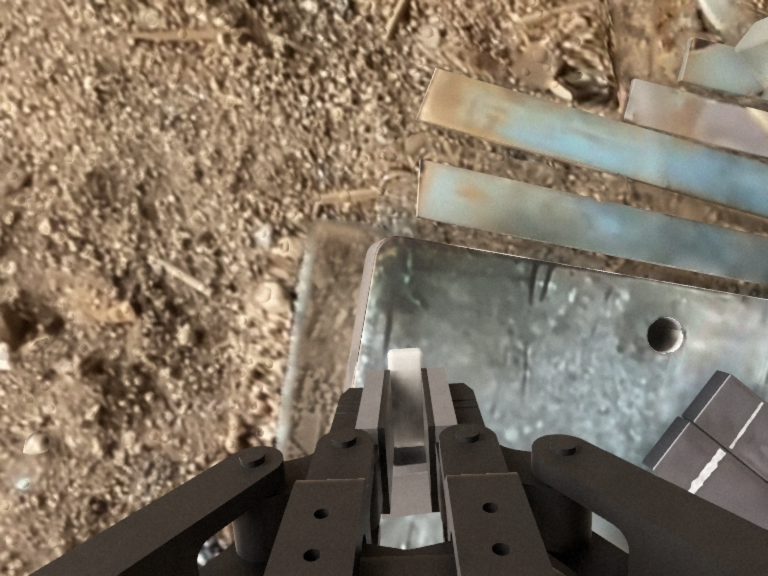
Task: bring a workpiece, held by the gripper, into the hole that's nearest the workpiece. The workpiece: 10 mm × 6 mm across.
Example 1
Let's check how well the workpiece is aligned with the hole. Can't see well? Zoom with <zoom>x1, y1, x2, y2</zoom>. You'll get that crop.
<zoom>290, 300, 490, 500</zoom>
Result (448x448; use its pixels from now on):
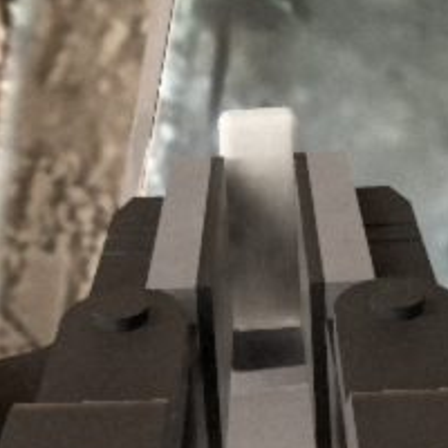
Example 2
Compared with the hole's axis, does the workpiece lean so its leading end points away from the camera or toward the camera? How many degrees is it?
toward, 27°
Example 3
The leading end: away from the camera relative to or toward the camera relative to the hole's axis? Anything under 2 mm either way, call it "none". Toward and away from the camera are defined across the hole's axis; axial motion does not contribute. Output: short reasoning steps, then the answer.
Leading end at (269, 323), hole at (267, 346)
Gap along the axis ≈ 7.6 mm
Pushed straight in, it lands at (271, 362)
Its miss has a component of 15.8 px toward the camera
Scale that way ≈ 5.97 px/mm
Offset = 15.8 / 5.97 = 2.6 mm
Final answer: toward
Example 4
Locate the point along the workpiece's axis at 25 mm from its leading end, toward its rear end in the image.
(259, 134)
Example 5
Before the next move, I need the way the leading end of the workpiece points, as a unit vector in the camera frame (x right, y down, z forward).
[0.06, 0.99, 0.10]
